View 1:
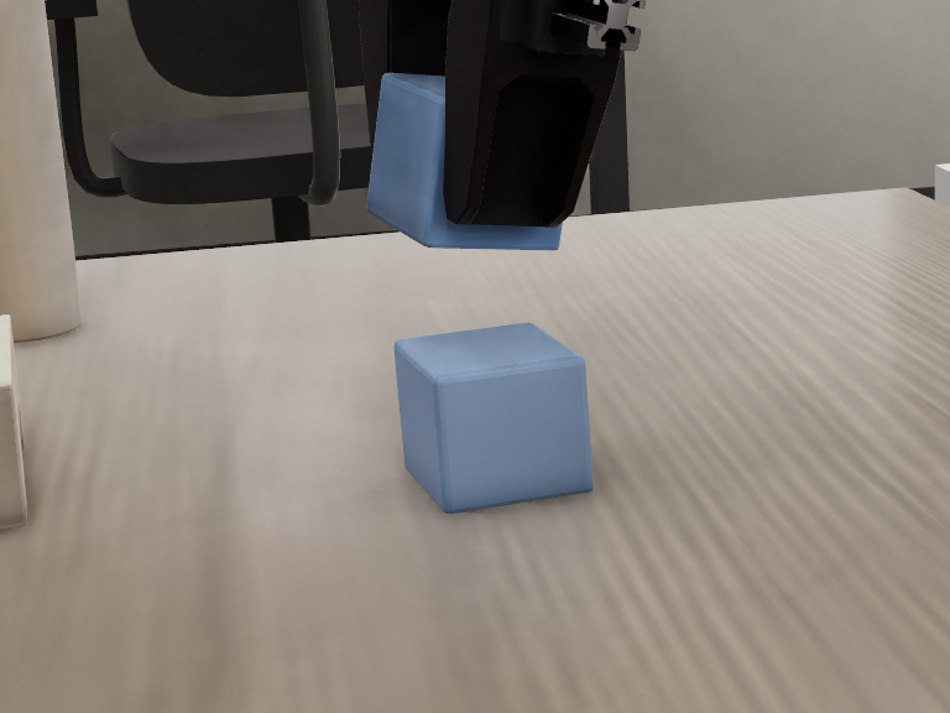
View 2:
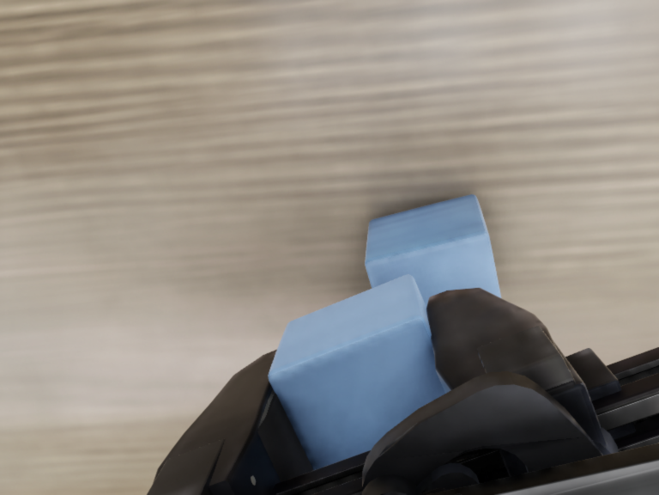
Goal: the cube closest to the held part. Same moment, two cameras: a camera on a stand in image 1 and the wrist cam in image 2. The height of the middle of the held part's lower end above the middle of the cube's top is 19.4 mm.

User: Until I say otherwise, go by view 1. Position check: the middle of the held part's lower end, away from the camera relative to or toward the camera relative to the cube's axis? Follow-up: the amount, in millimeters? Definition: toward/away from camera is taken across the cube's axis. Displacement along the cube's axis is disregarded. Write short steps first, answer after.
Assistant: View 1: leading end at [461, 230], cube at [486, 346]
View 2: leading end at [373, 355], cube at [438, 301]
Let g be the gap along the axis, d the offset away from view 1's camera, and s the offset to the right in view 1
s ≈ -3.5 mm
In view 1 it looks 22.6 mm out along the axis: 0.96 g + 0.26 d = 22.6
In view 2 it looks -15.4 mm across the axis (right is positive): -0.98 d + 0.2 s = -15.4
Solving: g = 19.5 mm, d = 15.0 mm
Answer: away, 15.0 mm
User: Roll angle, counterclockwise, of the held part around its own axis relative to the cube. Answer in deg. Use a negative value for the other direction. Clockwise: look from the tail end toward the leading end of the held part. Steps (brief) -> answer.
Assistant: Across its leading end, its midline runs from [393, 228] to [526, 232]
Matched to the cube, that would run from [389, 225] to [530, 234]
So it's rolled about 9° counterclockwise
Answer: 9
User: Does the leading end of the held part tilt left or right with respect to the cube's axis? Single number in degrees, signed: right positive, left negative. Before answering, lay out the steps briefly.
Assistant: Leading end at [461, 230]
10 mm back along its center line: [467, 179]
If it were straight, that would be at [457, 179]
The difference has a component of 9.7 px right
At about 5.23 px/mm, that's 9.7 / 5.23 = 1.9 mm
Its tail end leans asin(1.9 / 10) = 11° that way, so its leading end points left
Answer: -11
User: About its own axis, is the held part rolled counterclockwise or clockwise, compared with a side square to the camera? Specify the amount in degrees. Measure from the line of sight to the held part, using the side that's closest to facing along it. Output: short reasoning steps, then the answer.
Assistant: Across its leading end, its midline runs from [393, 228] to [526, 232]
Square to the camera, that would run from [387, 220] to [534, 240]
So it's rolled about 27° counterclockwise
Answer: counterclockwise, 27°
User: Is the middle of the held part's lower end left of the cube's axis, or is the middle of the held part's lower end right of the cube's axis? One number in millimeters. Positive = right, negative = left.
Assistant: -3.5
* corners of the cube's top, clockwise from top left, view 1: [391, 338], [534, 319], [586, 355], [433, 377]
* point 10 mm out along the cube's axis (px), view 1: [483, 295]
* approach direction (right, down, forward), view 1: [0.06, 0.96, 0.27]
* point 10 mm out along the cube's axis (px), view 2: [441, 322]
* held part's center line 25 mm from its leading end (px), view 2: [372, 410]
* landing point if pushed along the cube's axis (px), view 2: [374, 311]
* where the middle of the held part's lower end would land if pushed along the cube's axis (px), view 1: [466, 327]
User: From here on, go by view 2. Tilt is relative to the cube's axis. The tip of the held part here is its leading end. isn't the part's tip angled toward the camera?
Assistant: no
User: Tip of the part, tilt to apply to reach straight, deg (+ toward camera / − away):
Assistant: 11°
